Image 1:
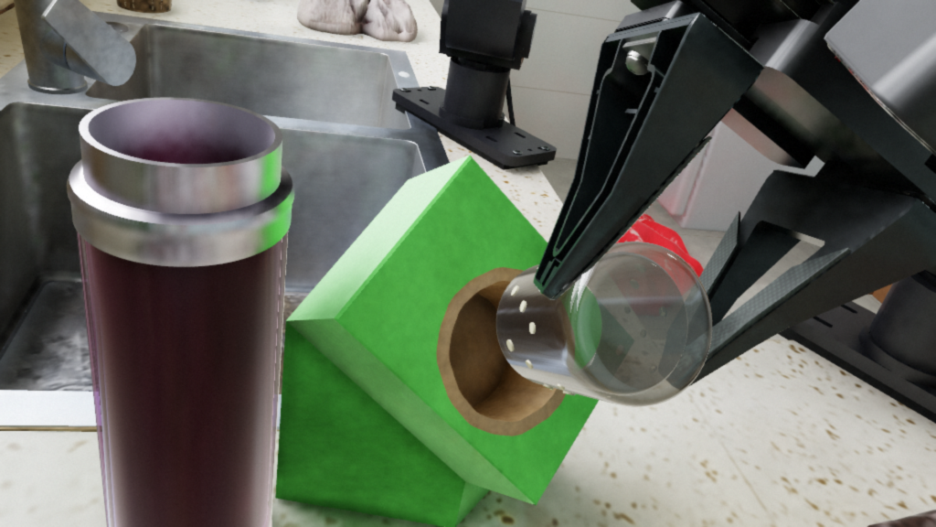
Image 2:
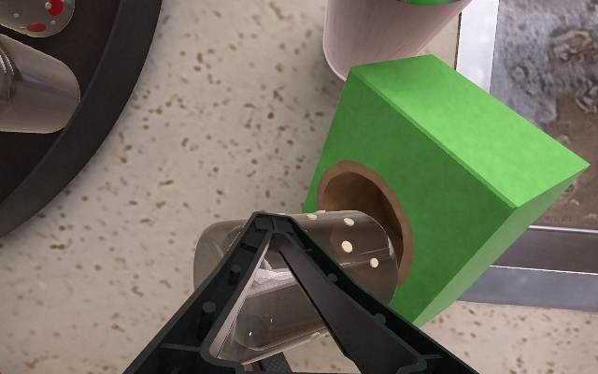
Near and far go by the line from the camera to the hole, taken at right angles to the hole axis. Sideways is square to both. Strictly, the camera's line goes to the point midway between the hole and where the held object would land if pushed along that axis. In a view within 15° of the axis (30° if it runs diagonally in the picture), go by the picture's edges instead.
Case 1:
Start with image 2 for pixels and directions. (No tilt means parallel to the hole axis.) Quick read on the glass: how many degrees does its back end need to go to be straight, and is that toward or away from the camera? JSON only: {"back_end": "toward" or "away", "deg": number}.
{"back_end": "away", "deg": 5}
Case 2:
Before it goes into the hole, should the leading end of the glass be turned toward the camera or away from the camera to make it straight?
toward
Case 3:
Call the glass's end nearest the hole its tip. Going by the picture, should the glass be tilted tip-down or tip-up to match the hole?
tip-up
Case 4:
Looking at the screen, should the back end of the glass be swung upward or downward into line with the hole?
downward
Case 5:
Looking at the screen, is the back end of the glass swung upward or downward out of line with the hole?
upward
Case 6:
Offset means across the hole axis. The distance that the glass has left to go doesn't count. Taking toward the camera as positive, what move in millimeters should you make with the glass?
-4 mm
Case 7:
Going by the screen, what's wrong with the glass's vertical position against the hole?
It's low
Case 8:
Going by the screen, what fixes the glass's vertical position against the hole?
Bring it higher
